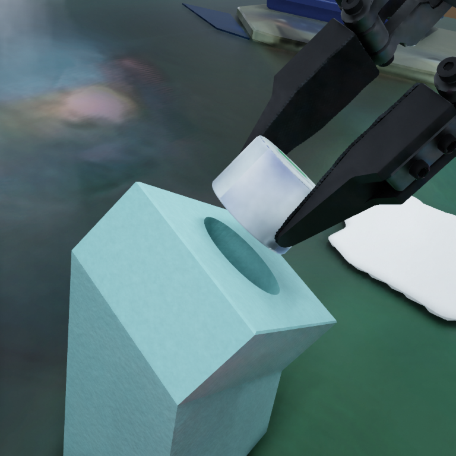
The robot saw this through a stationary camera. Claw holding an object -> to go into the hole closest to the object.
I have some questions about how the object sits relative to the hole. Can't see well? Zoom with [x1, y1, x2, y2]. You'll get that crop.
[160, 130, 370, 340]
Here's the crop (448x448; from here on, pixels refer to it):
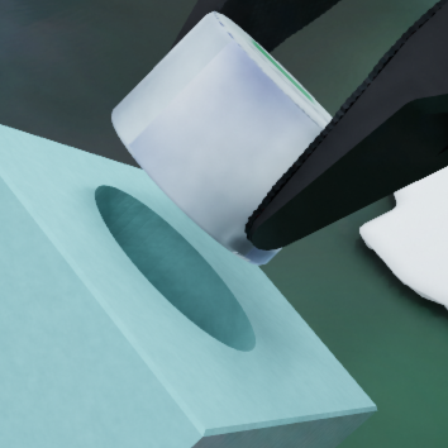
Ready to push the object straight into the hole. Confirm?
No. Move the object 7.3 mm down in the image and 5.0 mm farther from the camera. Then push it straight in.
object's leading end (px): [188, 188]
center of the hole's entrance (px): [176, 266]
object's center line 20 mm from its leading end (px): [283, 93]
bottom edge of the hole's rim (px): [255, 347]
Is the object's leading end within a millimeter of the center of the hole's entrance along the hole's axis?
no
